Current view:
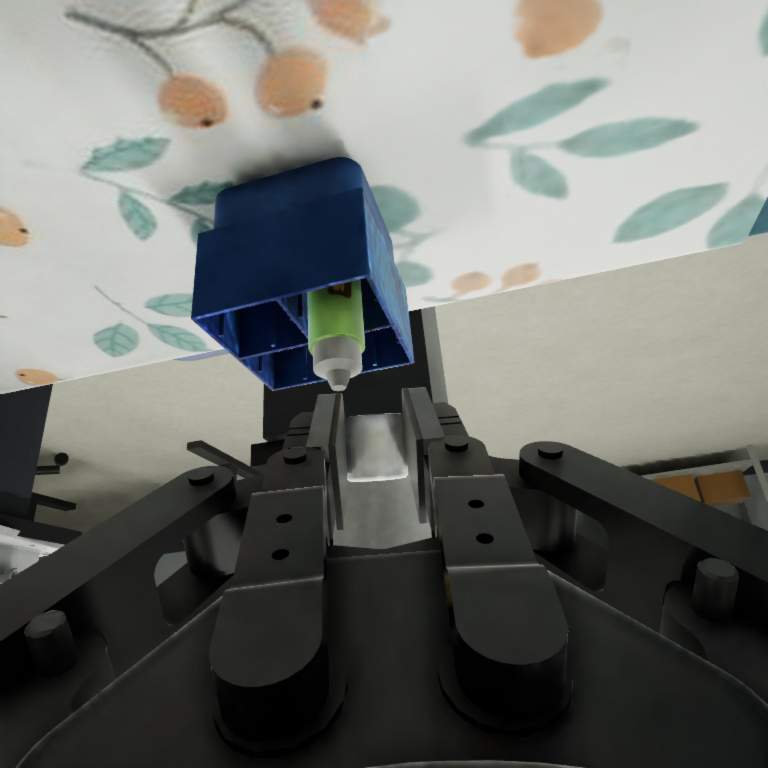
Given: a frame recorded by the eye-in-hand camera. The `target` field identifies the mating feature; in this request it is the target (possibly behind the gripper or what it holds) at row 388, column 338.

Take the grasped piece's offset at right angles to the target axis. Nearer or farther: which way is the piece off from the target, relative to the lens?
Nearer

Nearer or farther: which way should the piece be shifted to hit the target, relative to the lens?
Farther

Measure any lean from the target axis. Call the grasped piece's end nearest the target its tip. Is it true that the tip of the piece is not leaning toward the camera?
No

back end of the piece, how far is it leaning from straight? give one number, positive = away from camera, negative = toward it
+18°

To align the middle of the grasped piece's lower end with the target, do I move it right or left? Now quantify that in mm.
left, 10 mm
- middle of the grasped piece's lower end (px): (373, 416)
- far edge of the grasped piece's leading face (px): (372, 417)
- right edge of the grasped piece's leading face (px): (403, 414)
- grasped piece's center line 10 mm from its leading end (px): (375, 450)
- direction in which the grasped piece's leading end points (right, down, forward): [-0.07, -0.99, 0.12]
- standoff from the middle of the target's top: 11 mm
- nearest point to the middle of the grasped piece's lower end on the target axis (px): (340, 421)
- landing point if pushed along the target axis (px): (370, 382)
